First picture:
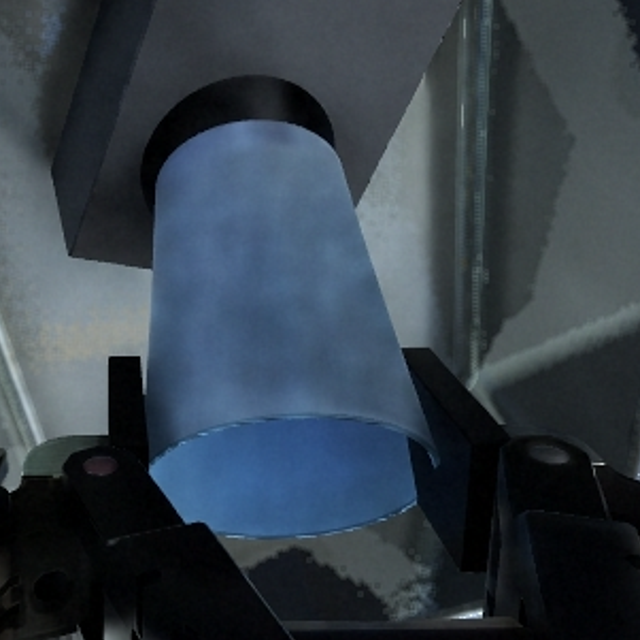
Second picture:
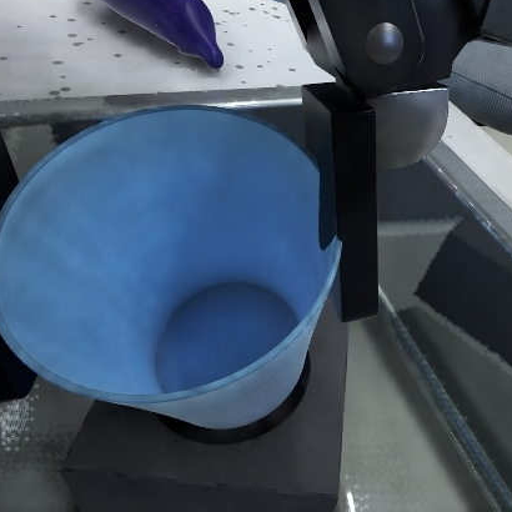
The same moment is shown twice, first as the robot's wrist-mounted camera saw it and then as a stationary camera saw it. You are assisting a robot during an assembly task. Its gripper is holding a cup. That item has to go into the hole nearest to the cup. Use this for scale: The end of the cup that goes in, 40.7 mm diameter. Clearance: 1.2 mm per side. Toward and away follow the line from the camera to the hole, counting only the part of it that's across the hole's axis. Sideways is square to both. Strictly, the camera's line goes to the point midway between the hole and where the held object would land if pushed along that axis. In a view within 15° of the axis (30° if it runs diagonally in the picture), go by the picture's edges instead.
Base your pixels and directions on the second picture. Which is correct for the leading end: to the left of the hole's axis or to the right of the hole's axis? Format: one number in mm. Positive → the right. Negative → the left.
0.0
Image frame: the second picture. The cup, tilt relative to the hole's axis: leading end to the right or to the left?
right
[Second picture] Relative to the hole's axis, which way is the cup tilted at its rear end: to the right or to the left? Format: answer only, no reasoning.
left
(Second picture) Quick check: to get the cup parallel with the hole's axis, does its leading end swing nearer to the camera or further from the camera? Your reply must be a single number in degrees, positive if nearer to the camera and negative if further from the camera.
17.9
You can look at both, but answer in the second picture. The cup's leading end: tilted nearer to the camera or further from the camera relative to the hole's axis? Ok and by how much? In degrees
further, 17.9°
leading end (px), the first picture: [247, 183]
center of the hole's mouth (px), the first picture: [238, 166]
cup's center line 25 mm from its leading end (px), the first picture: [260, 280]
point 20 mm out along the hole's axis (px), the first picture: [265, 216]
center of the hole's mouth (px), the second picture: [231, 364]
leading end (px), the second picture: [231, 350]
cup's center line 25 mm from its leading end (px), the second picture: [217, 319]
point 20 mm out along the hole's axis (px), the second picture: [232, 320]
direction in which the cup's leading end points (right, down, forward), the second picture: [-0.12, 0.51, 0.85]
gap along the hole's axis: 7.0 mm
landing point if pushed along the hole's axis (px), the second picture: [231, 364]
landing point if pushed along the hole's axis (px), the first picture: [238, 166]
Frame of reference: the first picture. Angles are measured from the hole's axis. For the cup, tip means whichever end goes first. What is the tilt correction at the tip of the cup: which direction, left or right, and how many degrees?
Left, 15.7°
